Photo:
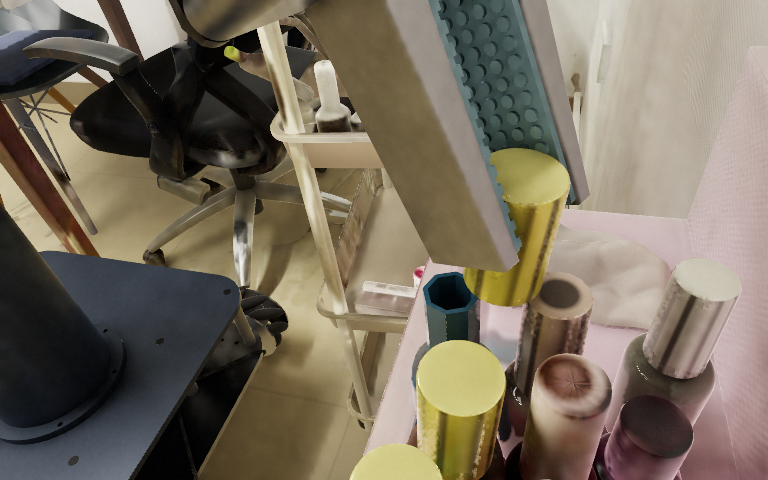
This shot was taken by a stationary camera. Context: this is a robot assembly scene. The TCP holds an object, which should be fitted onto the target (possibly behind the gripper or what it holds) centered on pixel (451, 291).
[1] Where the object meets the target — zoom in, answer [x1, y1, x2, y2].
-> [370, 140, 640, 410]
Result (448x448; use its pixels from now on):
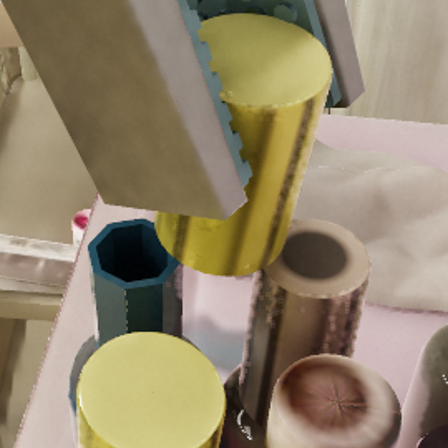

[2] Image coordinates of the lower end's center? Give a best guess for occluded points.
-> [219, 226]

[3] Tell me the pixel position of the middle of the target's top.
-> [134, 252]

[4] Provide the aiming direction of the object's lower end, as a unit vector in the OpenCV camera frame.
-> [0.03, 0.70, 0.71]

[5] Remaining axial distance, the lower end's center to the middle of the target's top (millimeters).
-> 5.8 mm

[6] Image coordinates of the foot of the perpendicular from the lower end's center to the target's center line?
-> [133, 228]

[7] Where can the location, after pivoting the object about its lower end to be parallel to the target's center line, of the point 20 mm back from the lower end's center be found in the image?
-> [224, 132]

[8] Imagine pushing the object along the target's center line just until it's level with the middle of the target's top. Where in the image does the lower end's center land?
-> [217, 250]

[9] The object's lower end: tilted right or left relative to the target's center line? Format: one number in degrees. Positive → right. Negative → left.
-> -5

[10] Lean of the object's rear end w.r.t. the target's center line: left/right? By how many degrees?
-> 5 degrees right

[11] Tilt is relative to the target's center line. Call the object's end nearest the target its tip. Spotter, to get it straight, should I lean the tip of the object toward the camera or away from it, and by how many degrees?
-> Toward the camera, 3°

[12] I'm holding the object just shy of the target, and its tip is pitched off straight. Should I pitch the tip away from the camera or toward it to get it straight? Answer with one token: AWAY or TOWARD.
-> TOWARD

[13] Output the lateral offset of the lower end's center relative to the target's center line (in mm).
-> 13.8
